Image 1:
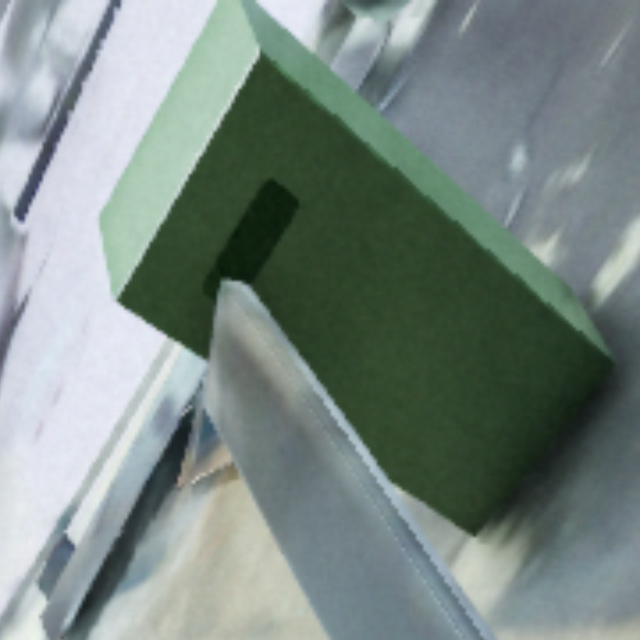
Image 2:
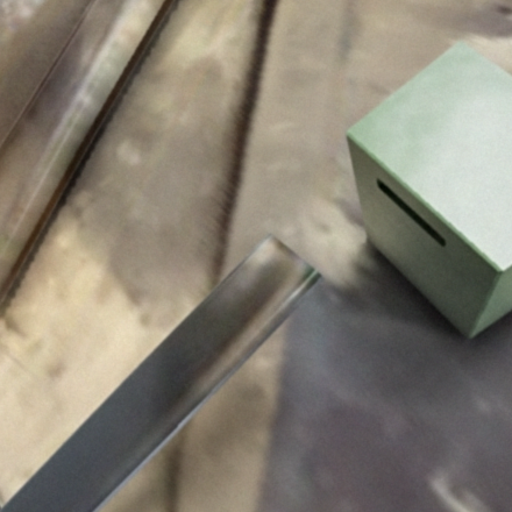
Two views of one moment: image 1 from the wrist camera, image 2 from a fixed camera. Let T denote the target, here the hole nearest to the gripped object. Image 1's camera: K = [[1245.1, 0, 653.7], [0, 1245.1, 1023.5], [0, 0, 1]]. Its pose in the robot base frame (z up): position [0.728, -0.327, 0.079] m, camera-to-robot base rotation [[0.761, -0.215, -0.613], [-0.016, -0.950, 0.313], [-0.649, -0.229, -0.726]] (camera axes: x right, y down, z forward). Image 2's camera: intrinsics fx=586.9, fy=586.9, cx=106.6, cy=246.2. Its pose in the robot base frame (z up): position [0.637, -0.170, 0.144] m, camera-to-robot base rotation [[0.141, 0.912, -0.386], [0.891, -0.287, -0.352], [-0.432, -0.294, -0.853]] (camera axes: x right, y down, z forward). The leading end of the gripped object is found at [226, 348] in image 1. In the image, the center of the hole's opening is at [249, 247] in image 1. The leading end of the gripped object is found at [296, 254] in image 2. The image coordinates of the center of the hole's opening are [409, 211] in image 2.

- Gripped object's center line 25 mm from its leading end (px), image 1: [274, 427]
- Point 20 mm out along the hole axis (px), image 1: [270, 309]
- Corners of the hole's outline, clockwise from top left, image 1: [268, 174], [303, 202], [232, 314], [197, 290]
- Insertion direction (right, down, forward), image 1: [-0.32, -0.78, 0.53]
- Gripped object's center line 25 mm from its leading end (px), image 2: [219, 332]
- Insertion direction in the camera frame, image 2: [0.76, -0.63, -0.17]
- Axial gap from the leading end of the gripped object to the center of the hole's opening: 0.0245 m
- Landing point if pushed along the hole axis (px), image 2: [386, 184]
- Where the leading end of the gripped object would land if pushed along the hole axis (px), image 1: [204, 268]
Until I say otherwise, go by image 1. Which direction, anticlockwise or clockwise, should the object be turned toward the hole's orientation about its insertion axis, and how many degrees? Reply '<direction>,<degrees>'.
clockwise,20.2
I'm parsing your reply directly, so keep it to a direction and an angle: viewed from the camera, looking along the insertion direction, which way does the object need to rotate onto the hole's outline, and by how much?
clockwise 20.2°
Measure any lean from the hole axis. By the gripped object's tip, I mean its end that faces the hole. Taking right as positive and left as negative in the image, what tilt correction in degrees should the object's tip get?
7.6°
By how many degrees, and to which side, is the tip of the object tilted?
7.6° to the left
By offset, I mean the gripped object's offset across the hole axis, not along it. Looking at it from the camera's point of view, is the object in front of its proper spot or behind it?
behind
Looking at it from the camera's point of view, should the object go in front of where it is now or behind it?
front
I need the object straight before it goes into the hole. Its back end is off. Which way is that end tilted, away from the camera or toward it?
Toward the camera.
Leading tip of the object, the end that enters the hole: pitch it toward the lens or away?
Toward the lens
